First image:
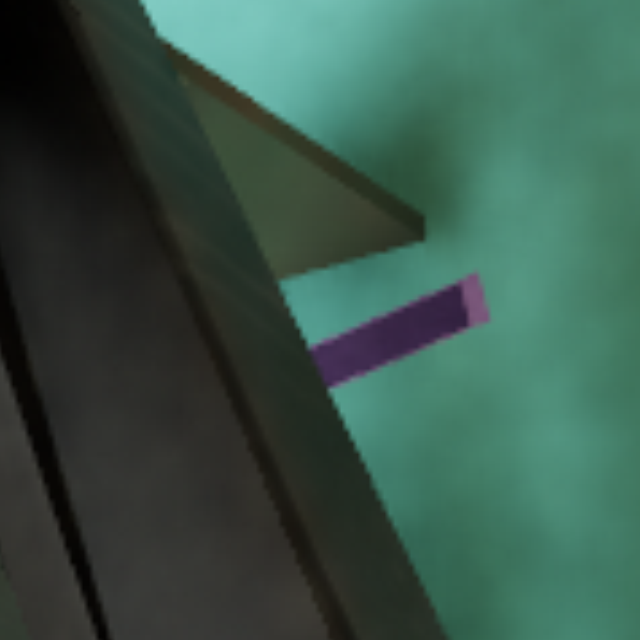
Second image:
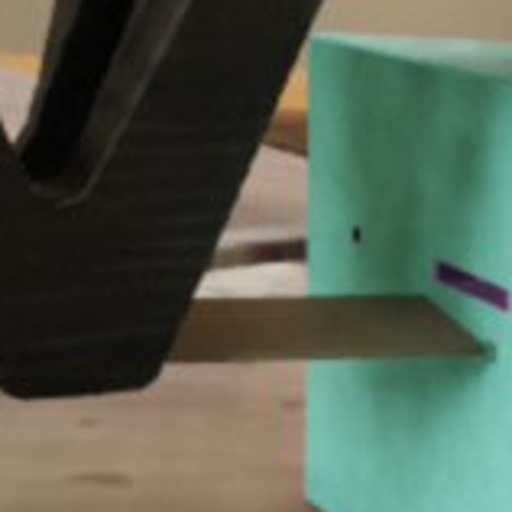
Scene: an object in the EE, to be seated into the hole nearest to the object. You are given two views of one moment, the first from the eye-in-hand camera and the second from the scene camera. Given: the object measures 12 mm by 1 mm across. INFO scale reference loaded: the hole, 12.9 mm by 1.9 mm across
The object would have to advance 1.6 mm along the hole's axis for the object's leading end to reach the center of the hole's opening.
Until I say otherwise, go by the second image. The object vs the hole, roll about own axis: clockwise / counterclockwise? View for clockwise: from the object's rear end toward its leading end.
clockwise
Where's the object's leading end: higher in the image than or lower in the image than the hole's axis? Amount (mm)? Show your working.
Leading end at (453, 323), hole at (472, 285)
Gap along the axis ≈ 1.6 mm
Pushed straight in, it lands at (468, 322)
Its miss has a component of 36.9 px down in the image
Scale that way ≈ 10.9 px/mm
Offset = 36.9 / 10.9 = 3.4 mm
Answer: 3.4 mm lower
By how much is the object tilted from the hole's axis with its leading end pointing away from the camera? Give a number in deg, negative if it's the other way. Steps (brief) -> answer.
Leading end at (453, 323)
20 mm back along its center line: (244, 330)
If it were straight, that would be at (243, 339)
The difference has a component of 2.2 px towards the camera
At about 4.48 px/mm, that's 2.2 / 4.48 = 0.5 mm
Its rear end leans asin(0.5 / 20) = 1° that way, so its leading end points away from the camera
Answer: 1
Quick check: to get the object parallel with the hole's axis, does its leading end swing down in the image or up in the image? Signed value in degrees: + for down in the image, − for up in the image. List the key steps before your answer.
Leading end at (453, 323)
20 mm back along its center line: (244, 330)
If it were straight, that would be at (243, 339)
The difference has a component of 8.9 px up in the image
At about 11.94 px/mm, that's 8.9 / 11.94 = 0.7 mm
Its rear end leans asin(0.7 / 20) = 2° that way, so its leading end points down in the image
Answer: -2
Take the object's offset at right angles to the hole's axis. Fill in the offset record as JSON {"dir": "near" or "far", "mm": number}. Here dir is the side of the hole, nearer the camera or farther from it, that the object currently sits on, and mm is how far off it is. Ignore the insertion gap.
{"dir": "far", "mm": 1.4}
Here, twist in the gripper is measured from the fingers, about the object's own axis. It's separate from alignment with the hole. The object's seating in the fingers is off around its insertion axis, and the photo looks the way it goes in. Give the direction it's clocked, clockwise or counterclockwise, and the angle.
clockwise, 8°
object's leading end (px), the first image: (291, 266)
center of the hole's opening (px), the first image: (320, 367)
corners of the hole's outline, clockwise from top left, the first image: (177, 408), (460, 283), (470, 325), (185, 450)
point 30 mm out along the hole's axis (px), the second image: (143, 304)
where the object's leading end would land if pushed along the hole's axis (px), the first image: (313, 282)
